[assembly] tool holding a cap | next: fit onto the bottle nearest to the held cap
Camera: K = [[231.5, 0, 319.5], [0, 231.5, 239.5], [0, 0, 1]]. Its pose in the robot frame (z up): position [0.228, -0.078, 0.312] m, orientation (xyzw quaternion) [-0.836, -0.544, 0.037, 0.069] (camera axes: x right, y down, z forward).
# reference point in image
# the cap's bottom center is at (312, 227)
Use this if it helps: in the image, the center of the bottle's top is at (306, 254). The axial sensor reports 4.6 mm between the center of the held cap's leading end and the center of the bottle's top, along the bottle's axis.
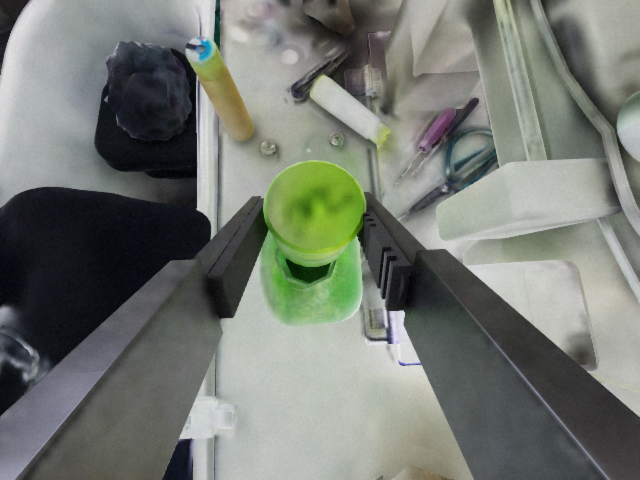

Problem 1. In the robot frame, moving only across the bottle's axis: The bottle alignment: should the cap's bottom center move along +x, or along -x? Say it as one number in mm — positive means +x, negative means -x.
+10.1
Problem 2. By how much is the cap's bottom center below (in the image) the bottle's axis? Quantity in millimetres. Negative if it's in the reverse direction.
-12.3
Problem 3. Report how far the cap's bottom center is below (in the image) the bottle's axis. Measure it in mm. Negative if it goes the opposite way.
-12.3
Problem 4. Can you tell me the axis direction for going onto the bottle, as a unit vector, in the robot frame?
[0.00, 0.00, -1.00]
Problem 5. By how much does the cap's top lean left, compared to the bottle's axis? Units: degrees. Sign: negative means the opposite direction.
+1
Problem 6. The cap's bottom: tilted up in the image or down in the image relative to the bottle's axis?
down
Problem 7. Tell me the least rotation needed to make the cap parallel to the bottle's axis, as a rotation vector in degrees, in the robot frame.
[1, 4, 0]
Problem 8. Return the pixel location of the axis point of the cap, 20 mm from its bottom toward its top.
(310, 212)
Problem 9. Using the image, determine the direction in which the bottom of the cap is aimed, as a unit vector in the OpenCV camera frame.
[0.00, 0.23, 0.97]
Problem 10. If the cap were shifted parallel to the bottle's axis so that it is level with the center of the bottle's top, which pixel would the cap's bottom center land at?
(312, 229)
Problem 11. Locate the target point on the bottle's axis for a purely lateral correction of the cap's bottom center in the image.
(306, 253)
